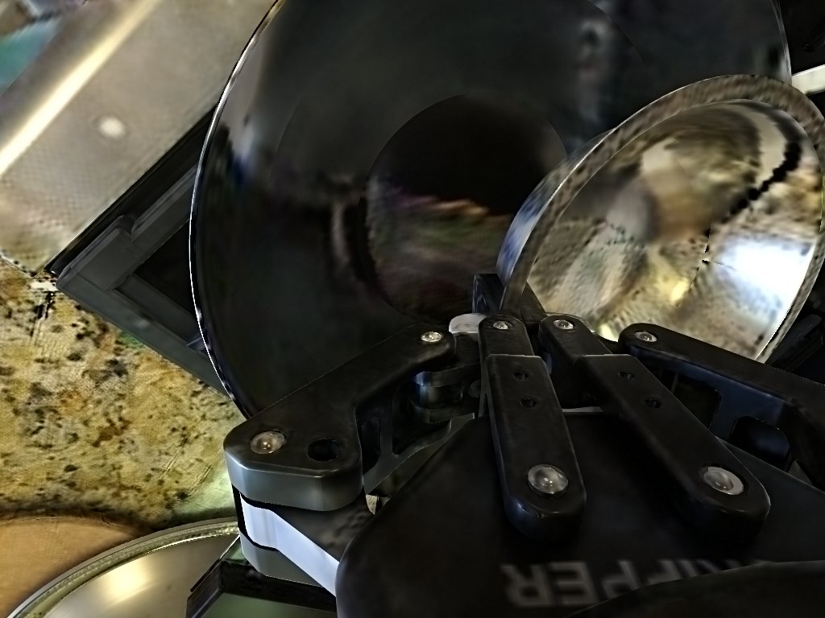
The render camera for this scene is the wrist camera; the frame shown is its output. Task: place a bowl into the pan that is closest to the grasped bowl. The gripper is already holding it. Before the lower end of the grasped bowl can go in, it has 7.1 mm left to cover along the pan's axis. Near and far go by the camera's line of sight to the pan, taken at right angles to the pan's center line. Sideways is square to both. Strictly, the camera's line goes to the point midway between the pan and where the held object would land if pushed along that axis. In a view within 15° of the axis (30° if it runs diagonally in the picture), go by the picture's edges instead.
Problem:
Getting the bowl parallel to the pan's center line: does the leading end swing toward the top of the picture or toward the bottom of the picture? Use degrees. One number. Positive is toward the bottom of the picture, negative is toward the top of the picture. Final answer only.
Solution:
-1
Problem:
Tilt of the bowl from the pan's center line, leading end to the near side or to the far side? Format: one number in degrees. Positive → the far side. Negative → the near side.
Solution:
0
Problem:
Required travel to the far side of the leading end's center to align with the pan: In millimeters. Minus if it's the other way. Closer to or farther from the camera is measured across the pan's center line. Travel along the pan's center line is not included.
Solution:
-12.8
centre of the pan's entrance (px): [532, 266]
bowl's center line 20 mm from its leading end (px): [616, 270]
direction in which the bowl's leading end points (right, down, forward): [-0.35, -0.43, 0.83]
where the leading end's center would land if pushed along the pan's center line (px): [572, 247]
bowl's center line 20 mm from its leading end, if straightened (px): [616, 271]
